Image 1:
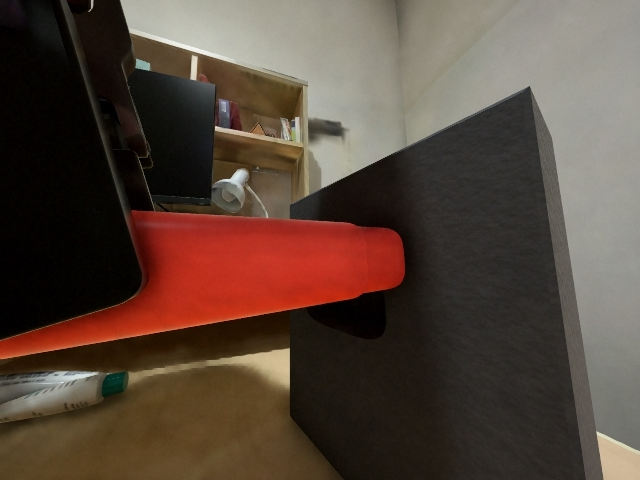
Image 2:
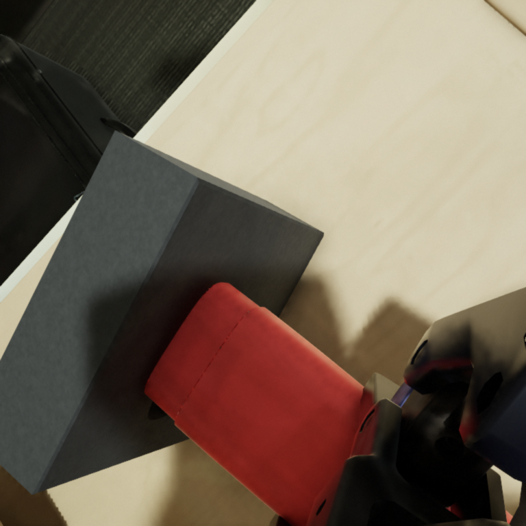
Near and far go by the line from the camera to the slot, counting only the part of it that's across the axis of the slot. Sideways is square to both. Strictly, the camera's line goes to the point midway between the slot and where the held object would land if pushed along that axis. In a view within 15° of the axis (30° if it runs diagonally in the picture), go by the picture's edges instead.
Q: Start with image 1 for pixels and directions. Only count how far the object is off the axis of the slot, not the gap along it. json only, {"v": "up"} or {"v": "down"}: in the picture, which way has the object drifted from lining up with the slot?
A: {"v": "up"}

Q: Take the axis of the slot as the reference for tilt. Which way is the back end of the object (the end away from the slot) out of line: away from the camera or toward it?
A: Away from the camera

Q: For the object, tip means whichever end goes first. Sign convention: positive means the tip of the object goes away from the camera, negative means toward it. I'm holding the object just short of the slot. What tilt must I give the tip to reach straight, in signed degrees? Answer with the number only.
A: 6

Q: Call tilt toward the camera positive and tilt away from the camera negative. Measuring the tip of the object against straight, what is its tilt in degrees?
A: +6°

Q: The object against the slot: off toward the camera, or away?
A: toward the camera

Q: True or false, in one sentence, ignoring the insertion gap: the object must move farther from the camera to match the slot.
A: True, it must move farther from the camera.
